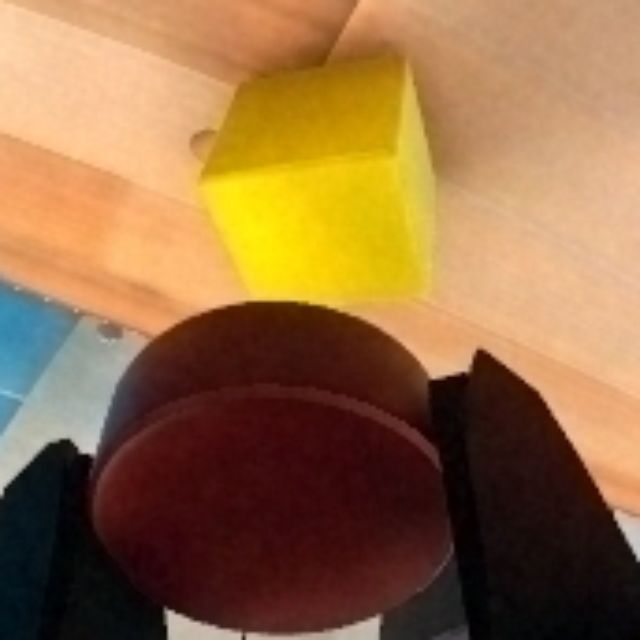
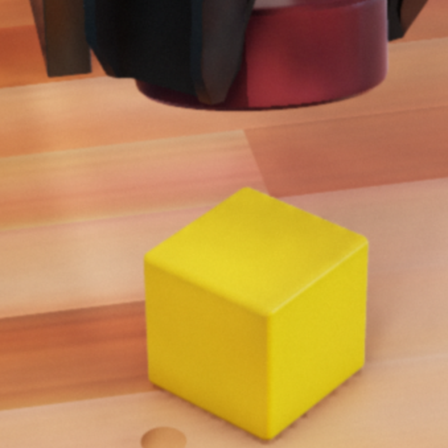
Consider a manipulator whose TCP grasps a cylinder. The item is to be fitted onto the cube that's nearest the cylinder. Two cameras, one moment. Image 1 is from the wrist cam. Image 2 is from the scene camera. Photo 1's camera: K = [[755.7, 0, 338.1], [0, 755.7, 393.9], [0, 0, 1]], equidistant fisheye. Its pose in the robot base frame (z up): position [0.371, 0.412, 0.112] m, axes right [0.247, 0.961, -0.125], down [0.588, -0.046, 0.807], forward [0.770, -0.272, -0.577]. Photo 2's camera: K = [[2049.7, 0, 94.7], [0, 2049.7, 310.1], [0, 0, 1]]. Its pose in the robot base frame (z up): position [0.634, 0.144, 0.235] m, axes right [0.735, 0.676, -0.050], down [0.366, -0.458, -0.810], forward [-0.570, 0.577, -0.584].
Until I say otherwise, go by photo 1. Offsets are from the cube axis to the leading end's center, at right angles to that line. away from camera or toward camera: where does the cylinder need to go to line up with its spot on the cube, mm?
toward camera, 2.1 mm

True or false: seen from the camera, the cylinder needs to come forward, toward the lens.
True

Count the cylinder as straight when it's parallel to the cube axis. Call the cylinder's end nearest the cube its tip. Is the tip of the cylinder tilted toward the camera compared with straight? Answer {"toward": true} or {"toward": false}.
{"toward": false}

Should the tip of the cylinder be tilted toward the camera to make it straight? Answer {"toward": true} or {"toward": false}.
{"toward": true}

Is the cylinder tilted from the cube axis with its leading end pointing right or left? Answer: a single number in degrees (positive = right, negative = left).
-6

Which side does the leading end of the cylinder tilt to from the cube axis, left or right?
left

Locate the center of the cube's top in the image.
(316, 242)

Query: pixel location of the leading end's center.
(277, 436)

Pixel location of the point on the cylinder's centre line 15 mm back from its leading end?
(274, 528)

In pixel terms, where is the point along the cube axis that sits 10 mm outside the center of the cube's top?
(306, 289)

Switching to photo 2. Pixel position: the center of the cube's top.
(255, 244)

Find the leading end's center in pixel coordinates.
(261, 85)

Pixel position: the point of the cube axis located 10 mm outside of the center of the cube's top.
(255, 197)

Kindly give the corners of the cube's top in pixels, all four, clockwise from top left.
(139, 253), (244, 183), (370, 236), (267, 312)

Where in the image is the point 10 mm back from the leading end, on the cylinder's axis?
(259, 26)

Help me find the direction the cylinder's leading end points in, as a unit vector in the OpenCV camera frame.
[0.06, 0.95, 0.31]

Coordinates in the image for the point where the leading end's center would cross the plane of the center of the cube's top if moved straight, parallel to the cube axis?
(261, 250)

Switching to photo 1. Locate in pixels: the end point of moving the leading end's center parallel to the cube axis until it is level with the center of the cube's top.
(315, 251)
